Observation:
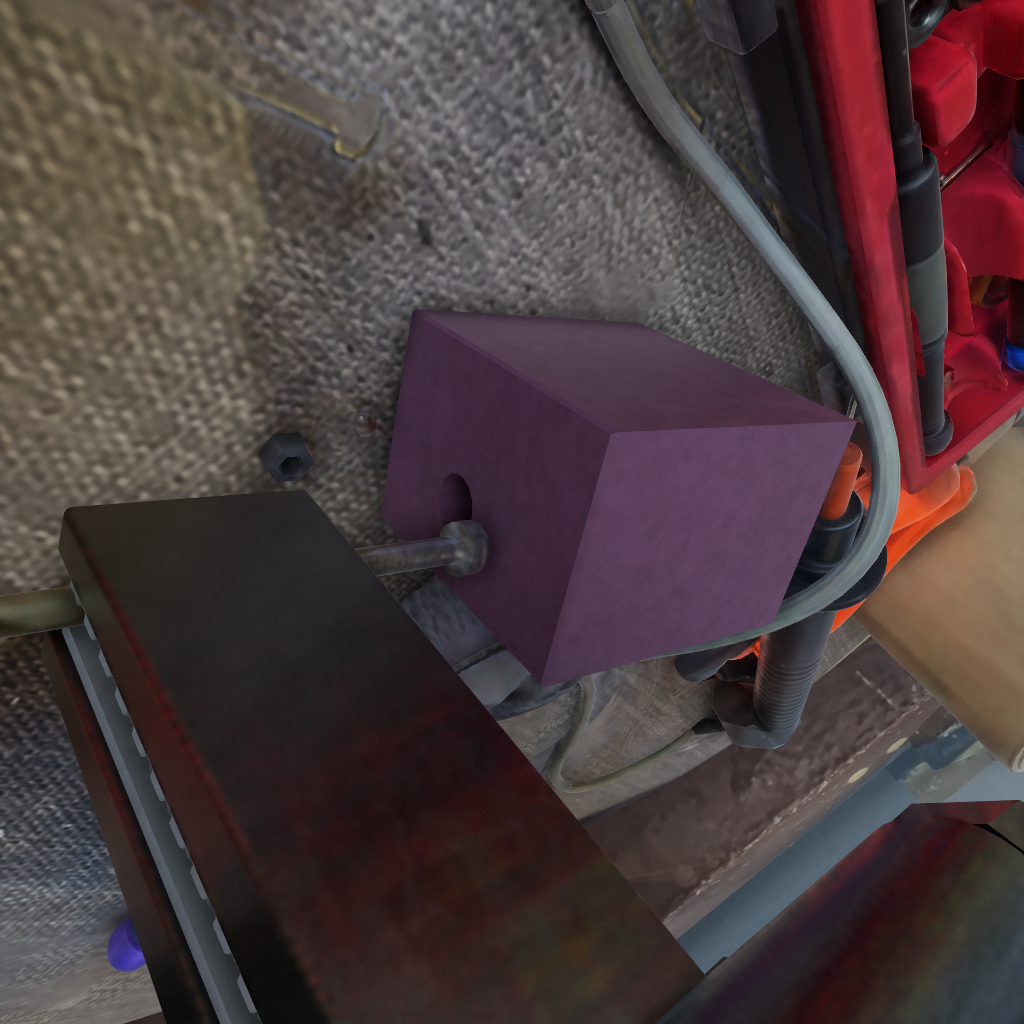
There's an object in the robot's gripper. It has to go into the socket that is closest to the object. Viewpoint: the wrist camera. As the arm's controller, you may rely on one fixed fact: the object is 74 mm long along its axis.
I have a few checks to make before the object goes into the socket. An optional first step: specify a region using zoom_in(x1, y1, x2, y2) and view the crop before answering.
zoom_in(310, 430, 530, 650)
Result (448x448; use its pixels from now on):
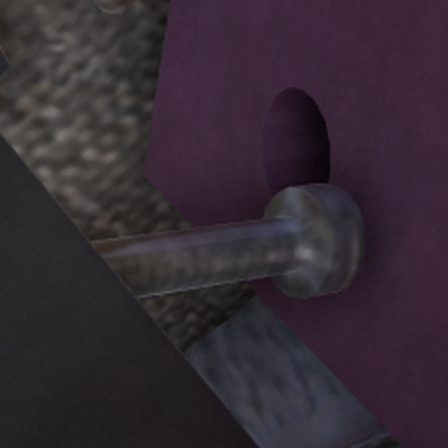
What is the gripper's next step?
Swing the object's rear end 8° farther from the camera, pivoting on its leading end. Move the object 6 mm up in the image and 5 mm farther from the camera. Then push it straight in.
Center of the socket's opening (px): (295, 154)
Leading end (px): (339, 236)
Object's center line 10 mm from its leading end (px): (215, 255)
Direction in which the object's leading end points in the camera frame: [0.71, -0.08, 0.70]
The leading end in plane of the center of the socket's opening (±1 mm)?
Yes
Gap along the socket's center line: 1 mm
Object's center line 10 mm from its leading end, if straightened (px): (202, 255)
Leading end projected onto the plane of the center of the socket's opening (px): (346, 235)
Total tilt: 8°
